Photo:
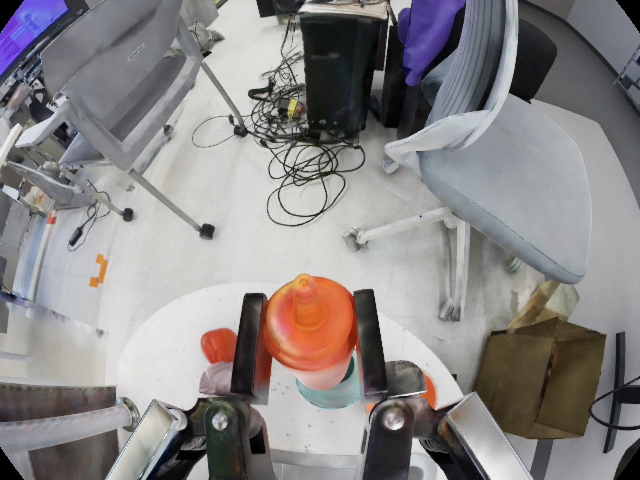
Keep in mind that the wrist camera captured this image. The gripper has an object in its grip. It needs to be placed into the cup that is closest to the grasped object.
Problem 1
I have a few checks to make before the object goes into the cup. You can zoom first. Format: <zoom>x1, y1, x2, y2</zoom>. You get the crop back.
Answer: <zoom>190, 270, 400, 480</zoom>
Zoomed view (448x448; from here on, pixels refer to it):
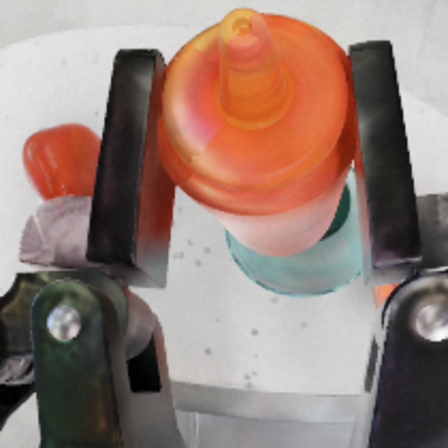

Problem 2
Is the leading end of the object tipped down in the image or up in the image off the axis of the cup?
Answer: down

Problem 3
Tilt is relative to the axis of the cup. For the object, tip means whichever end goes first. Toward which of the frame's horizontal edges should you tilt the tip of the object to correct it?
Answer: Toward the top edge

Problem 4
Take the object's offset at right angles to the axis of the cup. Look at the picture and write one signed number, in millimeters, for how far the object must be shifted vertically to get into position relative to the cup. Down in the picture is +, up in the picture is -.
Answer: +9 mm

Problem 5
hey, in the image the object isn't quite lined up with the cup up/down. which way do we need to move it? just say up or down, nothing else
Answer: down

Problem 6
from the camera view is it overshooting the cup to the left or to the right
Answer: to the left

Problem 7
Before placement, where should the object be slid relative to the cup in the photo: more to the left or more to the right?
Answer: It should be slid more to the right.

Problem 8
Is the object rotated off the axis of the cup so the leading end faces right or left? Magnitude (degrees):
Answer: 3 deg left

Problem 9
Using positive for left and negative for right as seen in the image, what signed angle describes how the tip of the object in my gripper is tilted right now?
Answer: 3°
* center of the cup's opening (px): (303, 226)
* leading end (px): (278, 201)
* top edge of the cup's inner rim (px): (303, 153)
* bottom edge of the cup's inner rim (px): (303, 296)
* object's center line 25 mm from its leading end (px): (276, 191)
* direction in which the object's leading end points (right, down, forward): [0.02, 0.55, 0.84]
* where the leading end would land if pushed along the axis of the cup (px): (280, 199)
